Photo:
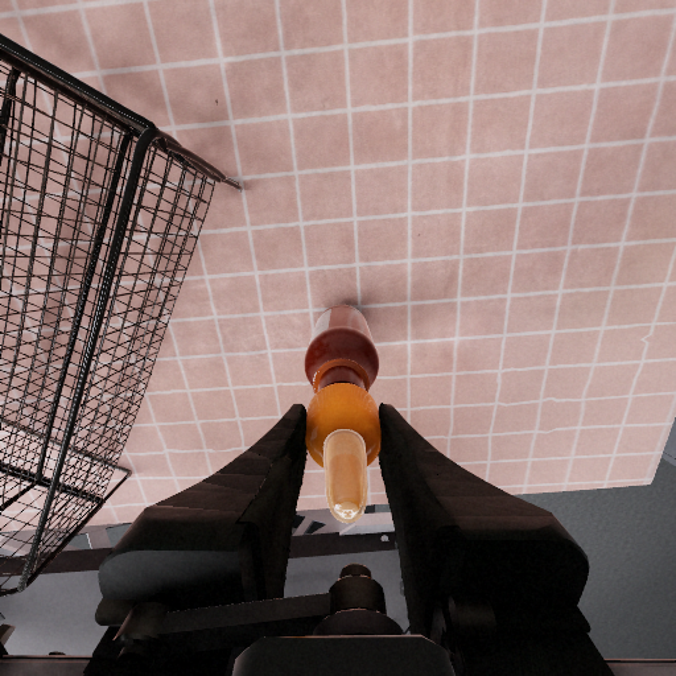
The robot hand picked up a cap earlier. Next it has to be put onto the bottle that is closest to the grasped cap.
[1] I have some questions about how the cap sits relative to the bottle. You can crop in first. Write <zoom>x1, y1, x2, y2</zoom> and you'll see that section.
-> <zoom>230, 340, 460, 570</zoom>
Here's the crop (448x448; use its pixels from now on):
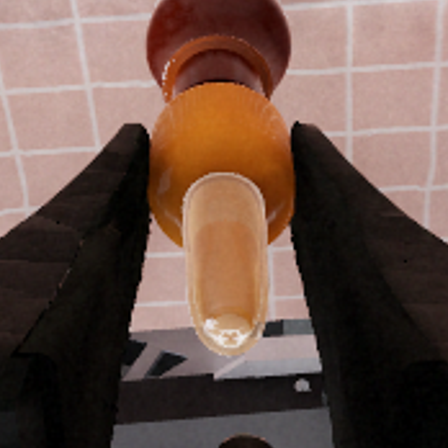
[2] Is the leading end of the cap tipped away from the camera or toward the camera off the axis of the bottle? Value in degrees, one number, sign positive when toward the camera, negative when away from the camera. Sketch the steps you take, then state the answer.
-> If it were straight, the cap would be seen about 34° from end-on
It's seen about 31° from end-on
Its rear end leans 34 - 31 = 3° toward the camera, so its leading end points away from the camera
Answer: -3
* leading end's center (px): (220, 145)
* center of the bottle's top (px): (218, 122)
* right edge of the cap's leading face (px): (289, 145)
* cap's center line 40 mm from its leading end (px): (222, 281)
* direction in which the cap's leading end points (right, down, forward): [0.01, -0.25, 0.97]
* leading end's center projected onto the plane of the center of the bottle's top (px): (219, 122)
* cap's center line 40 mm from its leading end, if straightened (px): (221, 294)
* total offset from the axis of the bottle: 0.3 mm
